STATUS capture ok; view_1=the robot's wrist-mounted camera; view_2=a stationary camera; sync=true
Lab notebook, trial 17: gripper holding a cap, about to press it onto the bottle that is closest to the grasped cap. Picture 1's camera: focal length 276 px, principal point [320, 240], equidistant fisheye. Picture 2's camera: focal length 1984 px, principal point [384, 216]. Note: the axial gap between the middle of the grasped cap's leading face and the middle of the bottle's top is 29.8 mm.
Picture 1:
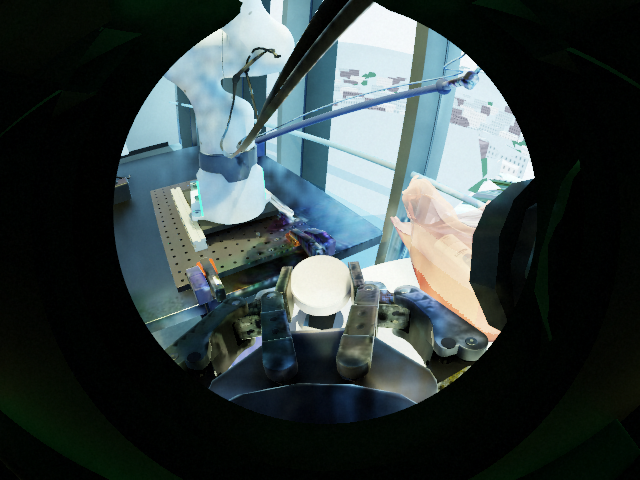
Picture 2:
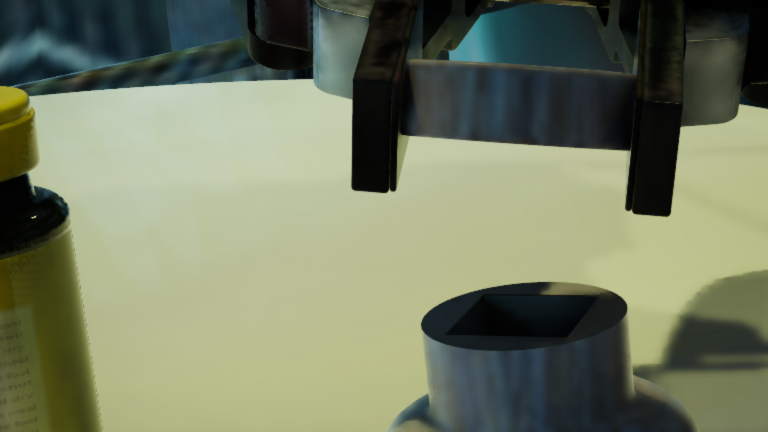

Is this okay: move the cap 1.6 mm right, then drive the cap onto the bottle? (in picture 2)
Not yet. That move goes the wrong way. Swing the cap's top 9° left and 13° closer to the camera, pivoting on its bottom. Shift the cap 1.6 mm left. Then slide it straight on.

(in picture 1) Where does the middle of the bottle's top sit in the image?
[320, 318]

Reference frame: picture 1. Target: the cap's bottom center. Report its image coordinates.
[321, 289]

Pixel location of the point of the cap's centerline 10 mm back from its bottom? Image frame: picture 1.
[320, 281]

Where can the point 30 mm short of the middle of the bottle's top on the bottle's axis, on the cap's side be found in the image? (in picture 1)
[324, 289]

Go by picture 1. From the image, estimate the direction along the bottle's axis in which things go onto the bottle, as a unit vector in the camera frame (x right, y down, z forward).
[-0.08, 0.82, 0.56]

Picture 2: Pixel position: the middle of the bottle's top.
[523, 314]

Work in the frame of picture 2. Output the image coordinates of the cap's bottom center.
[517, 142]

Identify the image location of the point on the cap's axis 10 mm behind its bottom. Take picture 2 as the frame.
[521, 81]

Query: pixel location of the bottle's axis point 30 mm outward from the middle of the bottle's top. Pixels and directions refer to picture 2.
[507, 142]

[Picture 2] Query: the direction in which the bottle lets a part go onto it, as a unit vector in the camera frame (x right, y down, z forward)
[0.11, 0.96, 0.27]

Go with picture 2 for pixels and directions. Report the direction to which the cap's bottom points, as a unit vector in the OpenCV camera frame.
[-0.07, 1.00, 0.05]

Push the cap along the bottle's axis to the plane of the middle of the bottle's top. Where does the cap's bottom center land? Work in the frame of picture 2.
[533, 314]

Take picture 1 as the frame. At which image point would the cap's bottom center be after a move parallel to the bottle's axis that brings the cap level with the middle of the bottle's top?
[318, 317]
